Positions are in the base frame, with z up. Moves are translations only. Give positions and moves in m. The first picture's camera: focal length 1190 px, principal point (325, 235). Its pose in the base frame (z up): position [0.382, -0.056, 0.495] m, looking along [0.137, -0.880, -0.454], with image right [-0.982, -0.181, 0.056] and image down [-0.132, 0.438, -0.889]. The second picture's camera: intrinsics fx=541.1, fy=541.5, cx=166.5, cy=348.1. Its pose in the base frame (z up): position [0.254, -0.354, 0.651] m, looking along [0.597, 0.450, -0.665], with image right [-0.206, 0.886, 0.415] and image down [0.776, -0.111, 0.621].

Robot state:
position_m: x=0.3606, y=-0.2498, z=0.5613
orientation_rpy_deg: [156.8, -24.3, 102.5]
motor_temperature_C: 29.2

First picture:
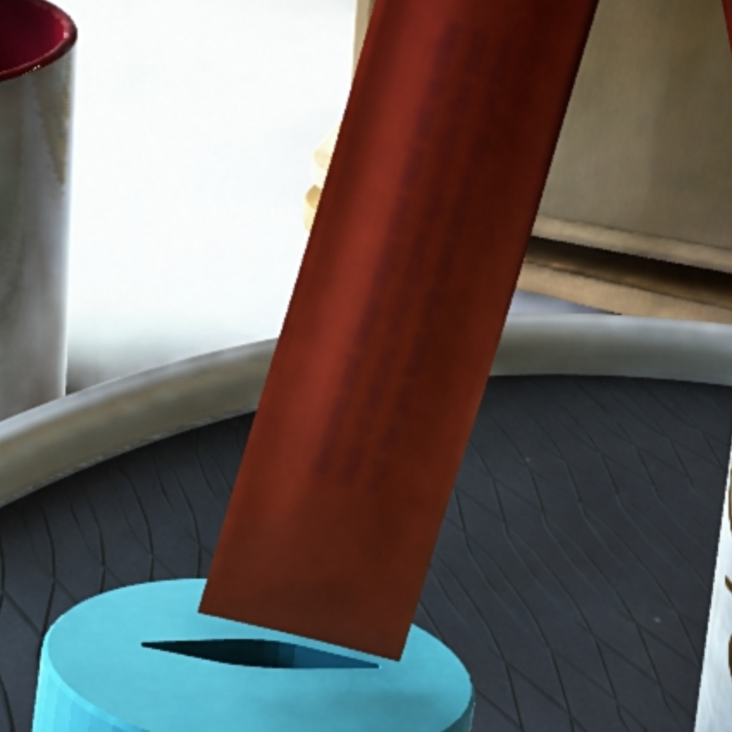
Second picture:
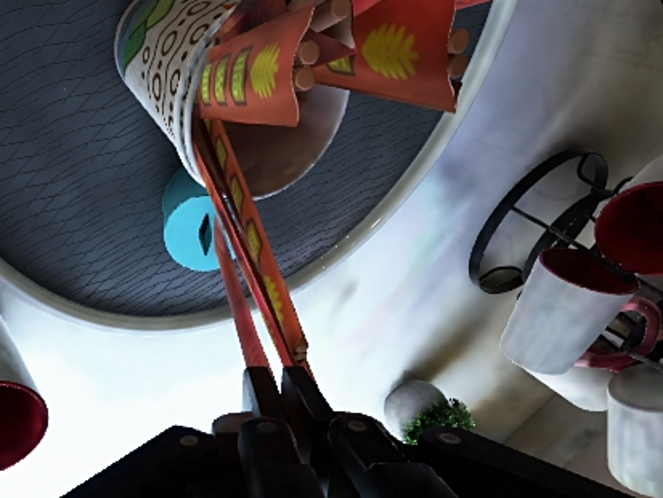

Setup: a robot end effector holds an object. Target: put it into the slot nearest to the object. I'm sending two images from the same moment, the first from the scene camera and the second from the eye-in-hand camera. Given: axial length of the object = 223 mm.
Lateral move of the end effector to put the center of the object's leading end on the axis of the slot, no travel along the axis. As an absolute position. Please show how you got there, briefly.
Now at x=0.3606, y=-0.2498, z=0.5613
Move by x=0.0050, y=-0.0039, z=-0.0018
x: 0.3606 + 0.0050 = 0.3656
y: -0.2498 - 0.0039 = -0.2537
z: 0.5613 - 0.0018 = 0.5595
Final answer: x=0.3656, y=-0.2537, z=0.5595

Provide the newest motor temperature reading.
29.2 C

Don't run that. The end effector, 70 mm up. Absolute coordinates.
x=0.3606, y=-0.2498, z=0.6313
